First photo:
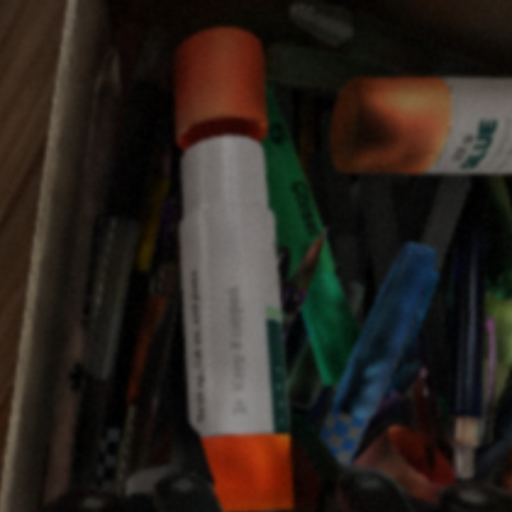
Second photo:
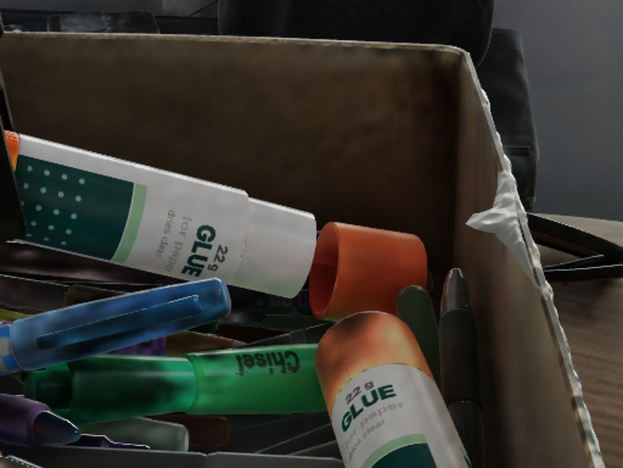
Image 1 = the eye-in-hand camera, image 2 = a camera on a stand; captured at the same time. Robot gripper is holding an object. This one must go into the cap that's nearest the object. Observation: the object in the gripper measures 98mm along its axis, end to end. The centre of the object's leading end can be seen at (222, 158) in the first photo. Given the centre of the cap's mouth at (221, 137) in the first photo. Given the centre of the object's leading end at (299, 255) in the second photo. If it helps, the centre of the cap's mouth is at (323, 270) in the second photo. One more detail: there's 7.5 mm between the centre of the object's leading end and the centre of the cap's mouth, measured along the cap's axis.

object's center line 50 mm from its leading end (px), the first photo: (232, 329)
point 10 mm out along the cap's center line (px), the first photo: (222, 171)
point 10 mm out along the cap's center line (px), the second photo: (288, 265)
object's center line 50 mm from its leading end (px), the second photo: (119, 212)
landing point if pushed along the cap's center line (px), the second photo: (326, 259)
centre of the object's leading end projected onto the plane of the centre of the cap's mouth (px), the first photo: (220, 132)
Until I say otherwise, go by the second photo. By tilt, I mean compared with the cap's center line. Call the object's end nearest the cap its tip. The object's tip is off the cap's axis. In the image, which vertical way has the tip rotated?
Down
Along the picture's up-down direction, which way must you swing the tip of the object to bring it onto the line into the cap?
Upward
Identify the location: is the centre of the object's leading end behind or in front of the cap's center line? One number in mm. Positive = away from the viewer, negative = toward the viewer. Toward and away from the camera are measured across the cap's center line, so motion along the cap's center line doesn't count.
-0.8
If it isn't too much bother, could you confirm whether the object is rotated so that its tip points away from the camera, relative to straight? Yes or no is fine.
Yes
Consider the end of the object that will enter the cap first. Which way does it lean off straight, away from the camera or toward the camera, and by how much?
Away from the camera, 2°
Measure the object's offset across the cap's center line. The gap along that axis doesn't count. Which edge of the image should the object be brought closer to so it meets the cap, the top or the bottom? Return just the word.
bottom
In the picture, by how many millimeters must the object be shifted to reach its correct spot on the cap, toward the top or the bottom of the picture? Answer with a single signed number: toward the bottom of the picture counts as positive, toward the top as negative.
+3.0 mm
